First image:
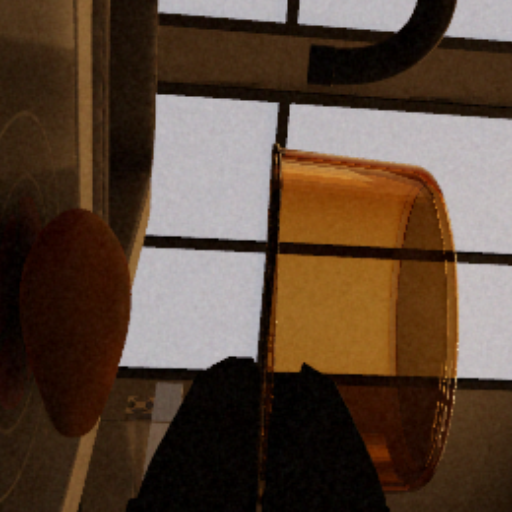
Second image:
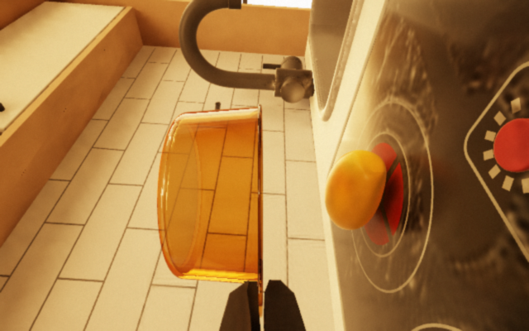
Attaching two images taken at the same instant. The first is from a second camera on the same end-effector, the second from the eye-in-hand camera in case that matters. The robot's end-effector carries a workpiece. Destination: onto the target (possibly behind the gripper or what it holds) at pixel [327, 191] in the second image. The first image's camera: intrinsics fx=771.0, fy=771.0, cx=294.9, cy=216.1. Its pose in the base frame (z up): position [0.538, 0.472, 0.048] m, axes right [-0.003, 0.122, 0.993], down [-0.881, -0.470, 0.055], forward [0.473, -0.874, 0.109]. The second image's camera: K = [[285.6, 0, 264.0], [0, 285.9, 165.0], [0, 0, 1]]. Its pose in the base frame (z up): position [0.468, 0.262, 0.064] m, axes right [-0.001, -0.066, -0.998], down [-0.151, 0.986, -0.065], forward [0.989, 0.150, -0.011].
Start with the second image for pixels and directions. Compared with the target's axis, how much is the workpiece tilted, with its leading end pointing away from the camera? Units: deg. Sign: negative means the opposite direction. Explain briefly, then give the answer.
If it were straight, the workpiece would be seen about 90° from end-on
It's seen about 89° from end-on
Its rear end leans 90 - 89 = 1° nearer to the camera, so its leading end points further from the camera
Answer: +1
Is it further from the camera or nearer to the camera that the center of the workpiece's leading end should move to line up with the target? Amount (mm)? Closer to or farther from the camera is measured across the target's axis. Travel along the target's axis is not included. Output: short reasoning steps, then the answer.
The second image: leading end at [261, 193], target at [327, 191]
The first image: leading end at [264, 318], target at [129, 306]
Let g be the gap along the axis, d the offset away from the second image's camera, and s the offset downward in the second image
s ≈ 2.9 mm
In the second image it looks 31.3 mm out along the axis: 0.97 g + 0.23 d = 31.3
In the first image it looks 1.5 mm across the axis (down is positive): -0.99 d - 0.13 s = 1.5
Solving: g = 32.7 mm, d = -1.9 mm
Answer: Further, 1.9 mm
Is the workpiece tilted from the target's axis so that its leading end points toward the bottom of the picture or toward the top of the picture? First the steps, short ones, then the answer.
Leading end at [261, 193]
30 mm back along its center line: [200, 193]
If it were straight, that would be at [200, 189]
The difference has a component of 4.1 px toward the bottom of the picture
At about 2.06 px/mm, that's 4.1 / 2.06 = 2.0 mm
Its rear end leans asin(2.0 / 30) = 4° that way, so its leading end points toward the top of the picture
Answer: Up
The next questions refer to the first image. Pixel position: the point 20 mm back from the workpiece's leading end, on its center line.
[346, 321]
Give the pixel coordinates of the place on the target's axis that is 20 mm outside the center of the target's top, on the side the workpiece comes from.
[212, 310]
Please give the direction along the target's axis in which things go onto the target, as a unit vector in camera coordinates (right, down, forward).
[-0.99, -0.06, -0.11]
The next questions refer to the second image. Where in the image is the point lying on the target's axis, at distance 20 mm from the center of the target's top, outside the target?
[287, 188]
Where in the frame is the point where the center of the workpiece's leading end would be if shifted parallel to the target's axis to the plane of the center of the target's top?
[327, 197]
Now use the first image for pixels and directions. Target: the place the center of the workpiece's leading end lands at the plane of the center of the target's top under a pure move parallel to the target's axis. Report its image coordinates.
[128, 313]
